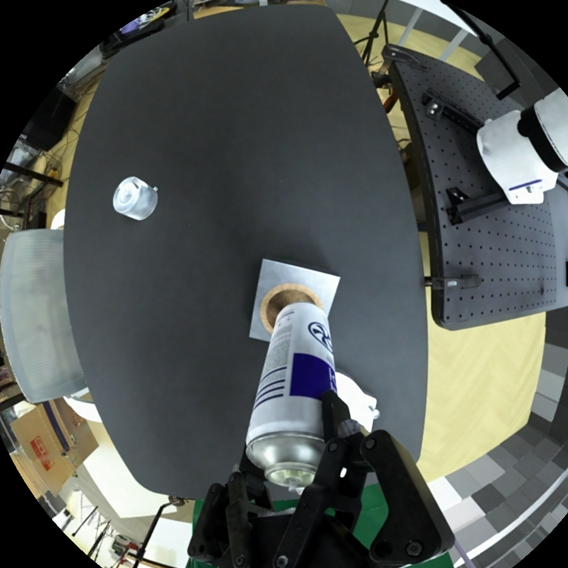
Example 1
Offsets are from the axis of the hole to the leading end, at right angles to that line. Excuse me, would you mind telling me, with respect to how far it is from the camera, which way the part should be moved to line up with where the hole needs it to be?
Nearer the camera
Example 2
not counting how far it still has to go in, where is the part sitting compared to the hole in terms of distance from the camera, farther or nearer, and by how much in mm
farther, 2 mm
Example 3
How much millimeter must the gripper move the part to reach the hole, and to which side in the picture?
14 mm to the left
